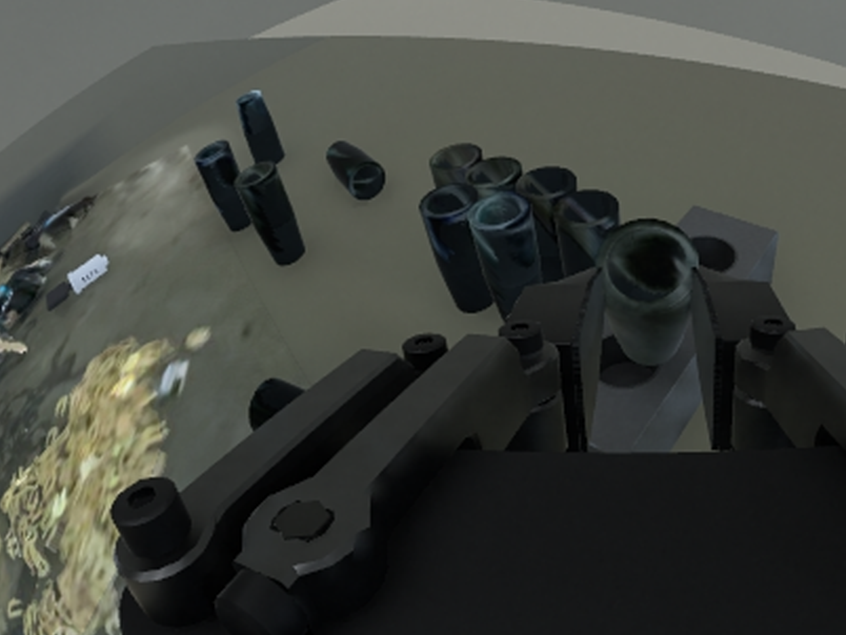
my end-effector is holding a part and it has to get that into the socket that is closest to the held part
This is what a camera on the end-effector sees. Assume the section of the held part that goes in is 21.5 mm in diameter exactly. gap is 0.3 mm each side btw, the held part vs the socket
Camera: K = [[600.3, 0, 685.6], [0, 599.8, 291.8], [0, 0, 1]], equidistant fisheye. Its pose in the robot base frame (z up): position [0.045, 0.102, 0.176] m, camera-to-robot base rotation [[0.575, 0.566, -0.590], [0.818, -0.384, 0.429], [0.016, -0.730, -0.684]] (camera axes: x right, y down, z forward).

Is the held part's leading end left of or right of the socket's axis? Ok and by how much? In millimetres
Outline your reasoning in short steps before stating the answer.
Leading end at [650, 336], socket at [624, 359]
Gap along the axis ≈ 7.2 mm
Pushed straight in, it lands at [650, 351]
Its miss has a component of 26.9 px right
Scale that way ≈ 3.18 px/mm
Offset = 26.9 / 3.18 = 8.5 mm
=> 8.5 mm right
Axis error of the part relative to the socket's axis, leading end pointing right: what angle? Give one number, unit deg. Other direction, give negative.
1
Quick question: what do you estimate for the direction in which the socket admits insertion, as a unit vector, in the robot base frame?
[0.00, 0.00, -1.00]
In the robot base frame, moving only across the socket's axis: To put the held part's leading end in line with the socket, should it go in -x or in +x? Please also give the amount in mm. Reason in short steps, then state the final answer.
Move right ≈ -8.4 mm, along [0.49, 0.87, 0.00]
Move away from the camera ≈ -2.3 mm, along [-0.87, 0.49, 0.00]
x: -8.4 × 0.49 + -2.3 × -0.87 = -2.1 mm
=> 2.1 mm -x
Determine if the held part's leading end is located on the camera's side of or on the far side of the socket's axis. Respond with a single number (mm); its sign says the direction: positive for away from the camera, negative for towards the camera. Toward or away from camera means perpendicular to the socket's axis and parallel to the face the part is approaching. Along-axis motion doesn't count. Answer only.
2.3
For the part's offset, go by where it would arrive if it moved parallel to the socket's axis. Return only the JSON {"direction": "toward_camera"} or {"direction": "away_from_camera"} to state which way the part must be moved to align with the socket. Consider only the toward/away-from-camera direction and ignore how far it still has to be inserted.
{"direction": "toward_camera"}
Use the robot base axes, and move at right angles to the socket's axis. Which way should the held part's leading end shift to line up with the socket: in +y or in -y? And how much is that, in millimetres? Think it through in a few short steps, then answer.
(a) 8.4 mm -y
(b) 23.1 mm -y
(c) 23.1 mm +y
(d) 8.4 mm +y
Move right ≈ -8.4 mm, along [0.49, 0.87, 0.00]
Move away from the camera ≈ -2.3 mm, along [-0.87, 0.49, 0.00]
y: -8.4 × 0.87 + -2.3 × 0.49 = -8.4 mm
=> a
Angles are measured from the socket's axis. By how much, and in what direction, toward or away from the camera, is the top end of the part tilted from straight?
24° toward the camera
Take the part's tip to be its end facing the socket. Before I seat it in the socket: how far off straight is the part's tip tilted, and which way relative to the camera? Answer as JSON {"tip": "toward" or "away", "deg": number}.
{"tip": "away", "deg": 24}
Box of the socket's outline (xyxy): [588, 333, 659, 387]
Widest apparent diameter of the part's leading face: 62 px
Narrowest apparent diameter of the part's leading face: 58 px
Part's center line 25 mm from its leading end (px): [648, 306]
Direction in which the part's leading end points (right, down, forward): [-0.04, 0.39, 0.92]
